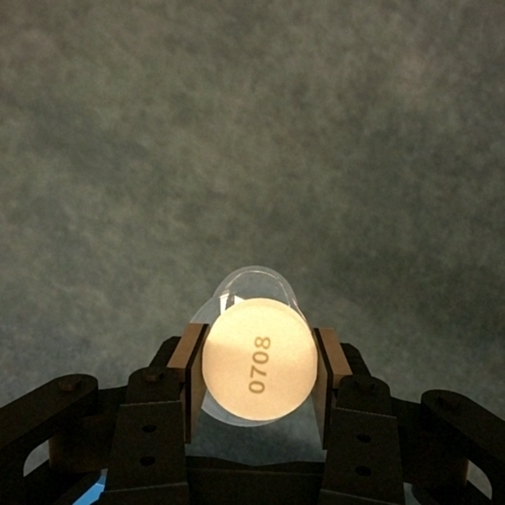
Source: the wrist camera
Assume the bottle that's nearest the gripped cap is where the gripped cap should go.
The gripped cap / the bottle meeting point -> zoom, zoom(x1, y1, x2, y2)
zoom(70, 215, 360, 505)
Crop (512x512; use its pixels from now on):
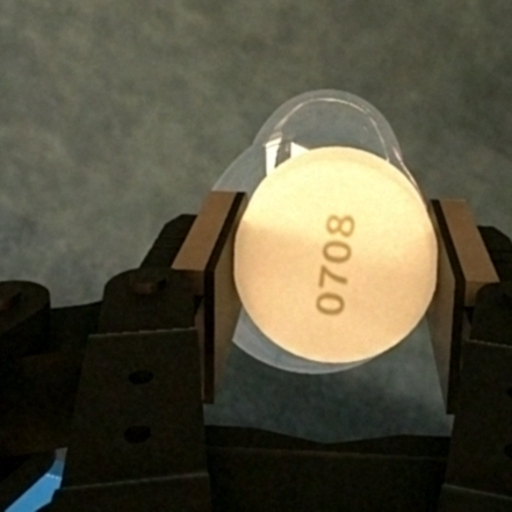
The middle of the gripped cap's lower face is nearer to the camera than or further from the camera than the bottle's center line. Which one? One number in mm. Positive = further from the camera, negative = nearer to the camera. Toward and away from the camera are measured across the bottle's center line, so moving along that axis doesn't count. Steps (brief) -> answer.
Leading end at (336,237), bottle at (307,300)
Gap along the axis ≈ 7.7 mm
Pushed straight on, it lands at (336,227)
Its miss has a component of 76.1 px nearer to the camera
Scale that way ≈ 4.85 px/mm
Offset = 76.1 / 4.85 = 15.7 mm
Answer: -15.7
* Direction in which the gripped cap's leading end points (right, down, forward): [0.03, -0.07, 1.00]
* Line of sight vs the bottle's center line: 20°
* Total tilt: 1°
